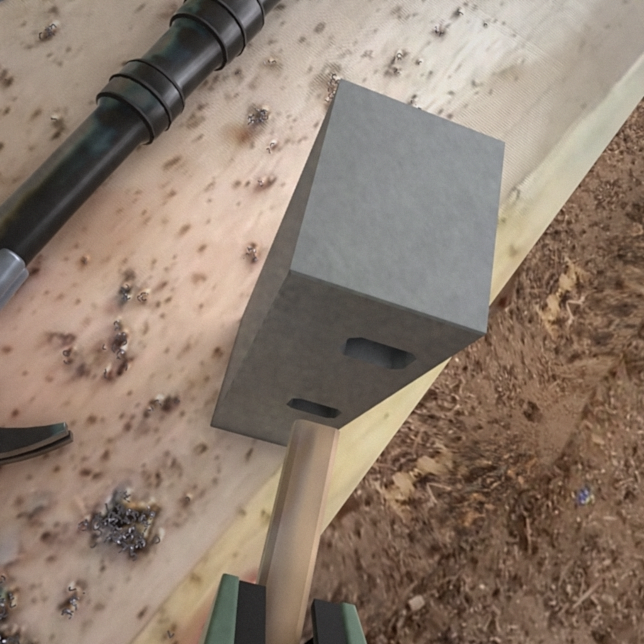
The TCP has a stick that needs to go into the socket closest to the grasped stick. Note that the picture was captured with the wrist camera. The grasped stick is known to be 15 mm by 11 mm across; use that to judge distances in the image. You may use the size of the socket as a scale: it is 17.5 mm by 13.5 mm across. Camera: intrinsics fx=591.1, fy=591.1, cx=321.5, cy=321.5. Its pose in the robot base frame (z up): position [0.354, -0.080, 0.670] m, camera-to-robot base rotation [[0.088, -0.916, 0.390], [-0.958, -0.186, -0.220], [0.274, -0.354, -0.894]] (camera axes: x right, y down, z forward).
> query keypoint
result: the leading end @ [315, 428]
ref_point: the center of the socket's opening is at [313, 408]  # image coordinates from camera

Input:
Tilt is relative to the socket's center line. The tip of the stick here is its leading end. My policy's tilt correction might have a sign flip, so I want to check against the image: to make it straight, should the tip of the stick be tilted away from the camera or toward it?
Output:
The tip should be tilted toward the camera.

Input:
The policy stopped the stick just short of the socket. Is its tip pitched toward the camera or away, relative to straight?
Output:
Its tip is pitched away from the camera.

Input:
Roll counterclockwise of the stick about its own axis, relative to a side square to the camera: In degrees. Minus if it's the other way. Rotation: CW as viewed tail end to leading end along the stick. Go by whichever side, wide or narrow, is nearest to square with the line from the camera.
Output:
-9

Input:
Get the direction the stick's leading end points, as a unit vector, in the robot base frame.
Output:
[0.99, -0.13, -0.06]

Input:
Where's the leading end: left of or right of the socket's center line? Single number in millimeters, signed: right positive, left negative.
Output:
2.1

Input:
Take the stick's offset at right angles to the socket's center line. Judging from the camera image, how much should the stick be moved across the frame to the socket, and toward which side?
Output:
2.1 mm toward the left

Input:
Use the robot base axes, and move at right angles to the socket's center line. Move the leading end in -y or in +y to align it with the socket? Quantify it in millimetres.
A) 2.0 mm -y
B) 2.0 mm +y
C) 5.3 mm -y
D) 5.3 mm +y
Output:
B

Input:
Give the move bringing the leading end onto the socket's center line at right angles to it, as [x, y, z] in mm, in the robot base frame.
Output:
[0.2, 2.0, -0.4]

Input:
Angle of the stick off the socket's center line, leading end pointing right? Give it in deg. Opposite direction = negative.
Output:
0
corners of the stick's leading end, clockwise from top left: [297, 417], [341, 429], [333, 438], [290, 427]
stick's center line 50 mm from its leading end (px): [281, 591]
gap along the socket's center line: 6.4 mm
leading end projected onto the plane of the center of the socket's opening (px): [319, 409]
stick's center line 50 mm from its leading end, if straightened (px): [280, 591]
